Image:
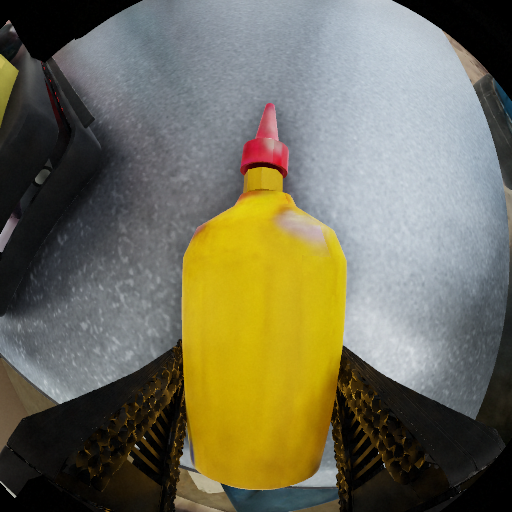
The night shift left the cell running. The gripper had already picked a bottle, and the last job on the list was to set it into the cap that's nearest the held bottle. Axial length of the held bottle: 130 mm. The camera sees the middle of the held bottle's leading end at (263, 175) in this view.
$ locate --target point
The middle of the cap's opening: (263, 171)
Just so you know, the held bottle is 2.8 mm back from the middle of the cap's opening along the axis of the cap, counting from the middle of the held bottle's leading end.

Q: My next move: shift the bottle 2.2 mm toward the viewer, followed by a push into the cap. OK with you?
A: Not yet. That move goes the wrong way. Swing the bottle's rear end 4 degrees to the left, pivoting on its leading end. Move the bottle 2.2 mm away from the viewer. Then slide it straight in.
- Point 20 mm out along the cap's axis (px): (258, 217)
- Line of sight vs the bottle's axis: 64 degrees
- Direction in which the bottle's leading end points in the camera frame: [0.04, -0.99, 0.12]
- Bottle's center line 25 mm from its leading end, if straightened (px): (256, 235)
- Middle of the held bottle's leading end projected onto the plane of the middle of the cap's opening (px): (264, 169)
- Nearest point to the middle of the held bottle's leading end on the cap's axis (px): (263, 177)
